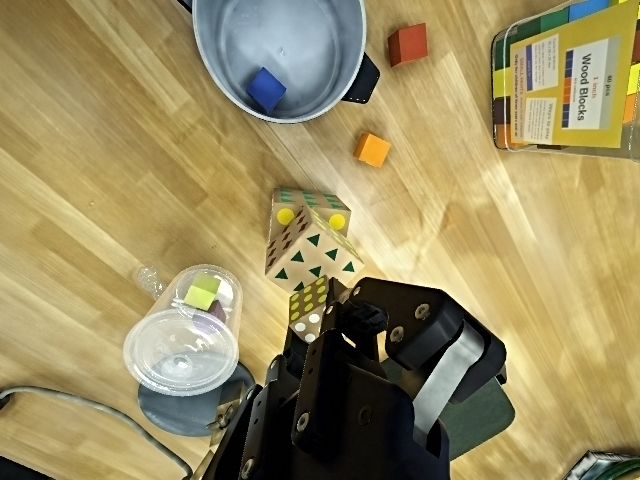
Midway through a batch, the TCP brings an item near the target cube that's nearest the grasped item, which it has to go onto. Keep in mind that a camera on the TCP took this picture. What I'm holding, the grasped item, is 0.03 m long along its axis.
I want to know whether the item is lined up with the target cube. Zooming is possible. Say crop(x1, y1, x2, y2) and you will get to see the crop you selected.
crop(220, 170, 430, 380)
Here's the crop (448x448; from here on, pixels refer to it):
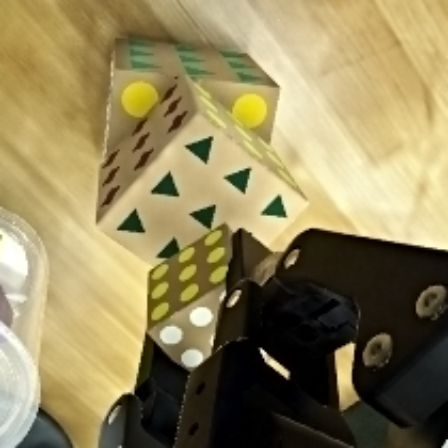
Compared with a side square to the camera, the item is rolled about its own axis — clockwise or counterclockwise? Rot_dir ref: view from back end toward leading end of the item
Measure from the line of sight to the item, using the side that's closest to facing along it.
Counterclockwise
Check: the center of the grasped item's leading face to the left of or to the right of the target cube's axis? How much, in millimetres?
3.2 mm left
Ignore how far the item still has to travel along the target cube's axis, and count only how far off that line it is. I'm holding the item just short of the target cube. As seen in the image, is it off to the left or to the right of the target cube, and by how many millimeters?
To the left, 3.2 mm
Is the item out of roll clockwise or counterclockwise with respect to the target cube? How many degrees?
13 deg clockwise
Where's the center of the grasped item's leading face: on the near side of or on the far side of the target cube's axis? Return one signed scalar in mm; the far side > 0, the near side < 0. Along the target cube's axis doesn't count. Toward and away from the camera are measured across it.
+10.7
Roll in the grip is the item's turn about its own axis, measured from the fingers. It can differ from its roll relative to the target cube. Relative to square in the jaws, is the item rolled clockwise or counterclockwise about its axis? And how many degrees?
14 deg clockwise
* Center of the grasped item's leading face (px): [212, 278]
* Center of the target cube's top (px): [205, 216]
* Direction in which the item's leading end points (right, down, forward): [-0.08, -0.37, 0.93]
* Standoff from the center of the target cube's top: 21.7 mm
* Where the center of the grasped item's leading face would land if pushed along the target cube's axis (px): [203, 244]
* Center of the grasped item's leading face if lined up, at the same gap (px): [214, 247]
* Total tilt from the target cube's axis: 4 deg
